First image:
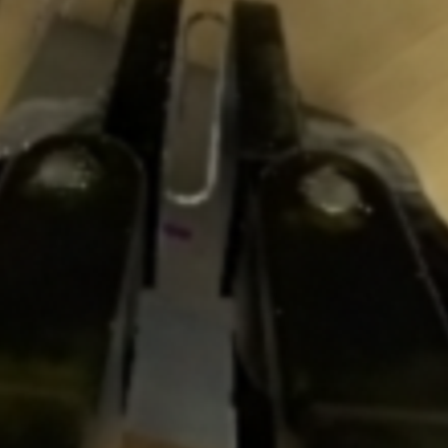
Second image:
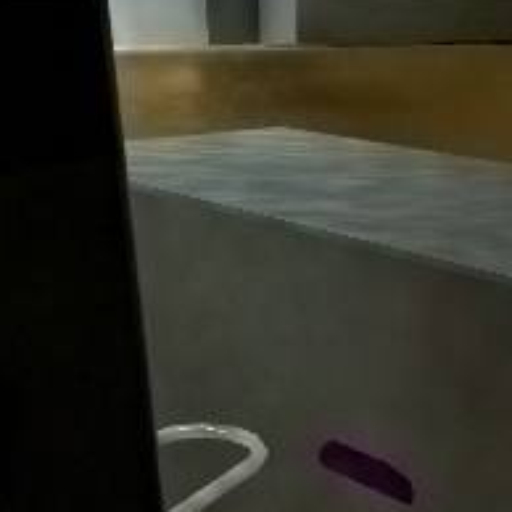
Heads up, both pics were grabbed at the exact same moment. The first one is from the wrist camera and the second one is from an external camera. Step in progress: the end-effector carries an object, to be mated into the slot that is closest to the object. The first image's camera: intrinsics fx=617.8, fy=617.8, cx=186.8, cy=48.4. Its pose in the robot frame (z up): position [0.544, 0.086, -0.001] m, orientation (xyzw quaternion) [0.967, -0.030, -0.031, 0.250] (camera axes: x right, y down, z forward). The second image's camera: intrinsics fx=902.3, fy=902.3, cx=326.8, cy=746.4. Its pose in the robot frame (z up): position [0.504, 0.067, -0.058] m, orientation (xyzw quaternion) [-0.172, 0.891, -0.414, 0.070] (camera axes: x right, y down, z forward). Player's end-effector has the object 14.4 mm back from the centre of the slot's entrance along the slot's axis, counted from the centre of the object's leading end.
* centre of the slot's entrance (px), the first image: (163, 228)
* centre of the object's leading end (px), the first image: (183, 202)
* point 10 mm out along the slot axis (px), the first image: (181, 193)
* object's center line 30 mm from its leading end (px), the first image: (198, 56)
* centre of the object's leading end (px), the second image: (236, 430)
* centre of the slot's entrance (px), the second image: (364, 469)
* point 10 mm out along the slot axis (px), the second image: (276, 502)
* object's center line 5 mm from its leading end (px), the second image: (195, 454)
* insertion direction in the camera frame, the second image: [0.73, -0.43, 0.53]
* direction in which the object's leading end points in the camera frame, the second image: [0.50, -0.57, 0.66]
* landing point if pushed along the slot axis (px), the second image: (376, 387)
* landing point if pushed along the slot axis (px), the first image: (156, 254)
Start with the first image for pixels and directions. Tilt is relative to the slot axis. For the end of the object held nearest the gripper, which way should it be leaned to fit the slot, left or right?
right
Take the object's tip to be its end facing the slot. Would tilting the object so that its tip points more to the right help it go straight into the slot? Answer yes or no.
no
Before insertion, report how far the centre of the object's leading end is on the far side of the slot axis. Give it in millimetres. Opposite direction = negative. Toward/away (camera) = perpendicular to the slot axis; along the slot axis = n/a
-7.2
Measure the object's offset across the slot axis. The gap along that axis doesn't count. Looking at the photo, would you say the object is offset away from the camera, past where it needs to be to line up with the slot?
No
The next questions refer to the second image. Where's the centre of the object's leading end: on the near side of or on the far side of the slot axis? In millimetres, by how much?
near side, 4.3 mm
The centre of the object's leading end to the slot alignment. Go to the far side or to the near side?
far side
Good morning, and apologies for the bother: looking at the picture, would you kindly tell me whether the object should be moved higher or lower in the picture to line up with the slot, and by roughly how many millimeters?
Lower, by 5.9 mm
